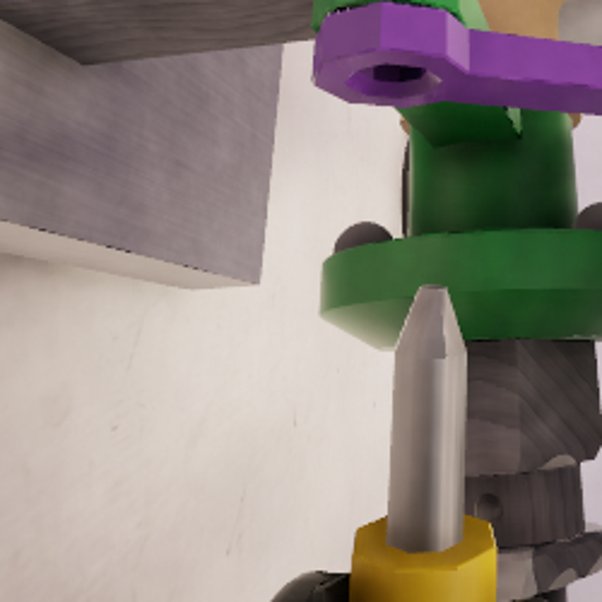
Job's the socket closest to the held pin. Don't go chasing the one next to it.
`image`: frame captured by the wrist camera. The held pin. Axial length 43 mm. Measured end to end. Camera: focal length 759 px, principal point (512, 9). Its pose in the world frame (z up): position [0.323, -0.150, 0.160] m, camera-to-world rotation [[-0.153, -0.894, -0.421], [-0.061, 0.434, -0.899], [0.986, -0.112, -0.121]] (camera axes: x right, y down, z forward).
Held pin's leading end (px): (432, 286)
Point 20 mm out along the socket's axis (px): (388, 257)
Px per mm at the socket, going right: 8.5
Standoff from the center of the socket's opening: 23.5 mm
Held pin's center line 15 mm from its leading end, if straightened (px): (431, 459)
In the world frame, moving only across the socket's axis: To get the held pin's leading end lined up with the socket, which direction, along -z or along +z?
-z
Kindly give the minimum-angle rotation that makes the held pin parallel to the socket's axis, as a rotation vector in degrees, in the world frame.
[4, 3, -11]
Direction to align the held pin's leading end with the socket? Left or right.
Left
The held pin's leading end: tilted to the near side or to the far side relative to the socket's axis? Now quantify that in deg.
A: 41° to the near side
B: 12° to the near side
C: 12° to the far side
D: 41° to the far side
B
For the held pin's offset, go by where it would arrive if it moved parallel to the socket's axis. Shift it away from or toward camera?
Away
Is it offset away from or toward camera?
Toward
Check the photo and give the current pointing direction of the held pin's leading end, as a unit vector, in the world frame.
[0.76, -0.64, 0.09]
